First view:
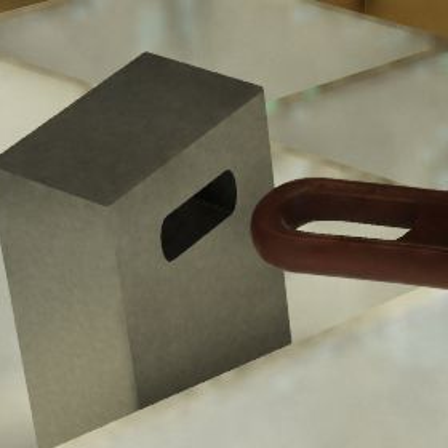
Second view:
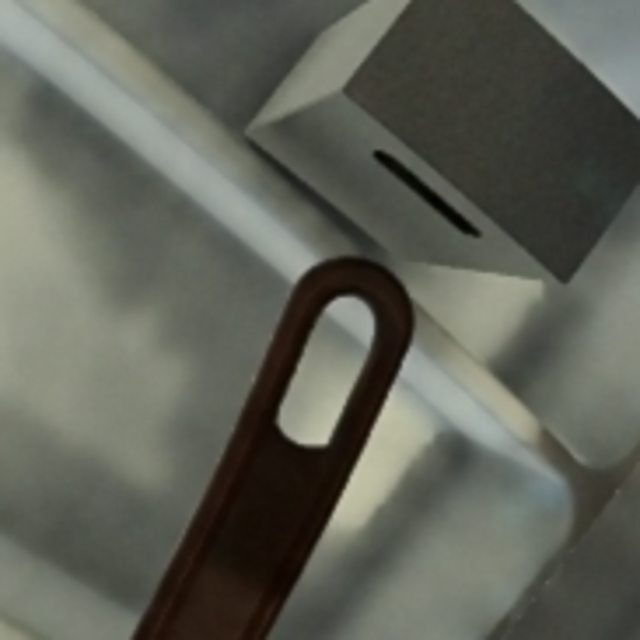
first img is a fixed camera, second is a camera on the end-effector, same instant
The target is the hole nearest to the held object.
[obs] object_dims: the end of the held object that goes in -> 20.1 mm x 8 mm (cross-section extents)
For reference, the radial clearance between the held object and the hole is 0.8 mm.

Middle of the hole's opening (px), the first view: (199, 215)
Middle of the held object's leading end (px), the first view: (255, 218)
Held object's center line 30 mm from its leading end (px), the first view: (415, 238)
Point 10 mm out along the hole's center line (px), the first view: (243, 230)
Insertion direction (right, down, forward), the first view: [-0.74, -0.27, 0.61]
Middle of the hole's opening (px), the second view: (427, 194)
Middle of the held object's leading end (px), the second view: (376, 261)
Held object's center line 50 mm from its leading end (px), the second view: (236, 561)
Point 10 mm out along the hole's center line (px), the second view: (389, 244)
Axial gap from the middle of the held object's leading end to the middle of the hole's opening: 14.2 mm
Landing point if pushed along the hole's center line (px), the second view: (431, 188)
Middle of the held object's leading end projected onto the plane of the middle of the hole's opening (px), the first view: (192, 196)

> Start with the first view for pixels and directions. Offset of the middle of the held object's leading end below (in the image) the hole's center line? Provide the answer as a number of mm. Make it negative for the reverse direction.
-2.7

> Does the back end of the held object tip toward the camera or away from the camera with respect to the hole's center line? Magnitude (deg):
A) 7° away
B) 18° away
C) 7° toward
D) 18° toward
A

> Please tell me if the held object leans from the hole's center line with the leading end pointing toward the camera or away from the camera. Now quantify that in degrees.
Toward, 7°

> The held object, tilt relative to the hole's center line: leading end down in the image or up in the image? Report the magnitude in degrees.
Down, 11°

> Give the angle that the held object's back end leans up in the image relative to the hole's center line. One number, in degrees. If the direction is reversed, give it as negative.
11

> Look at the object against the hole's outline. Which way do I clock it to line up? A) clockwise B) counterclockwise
A

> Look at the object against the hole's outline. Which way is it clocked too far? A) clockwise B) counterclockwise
B

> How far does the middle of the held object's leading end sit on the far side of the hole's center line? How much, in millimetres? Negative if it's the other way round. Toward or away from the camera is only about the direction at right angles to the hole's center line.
-4.0
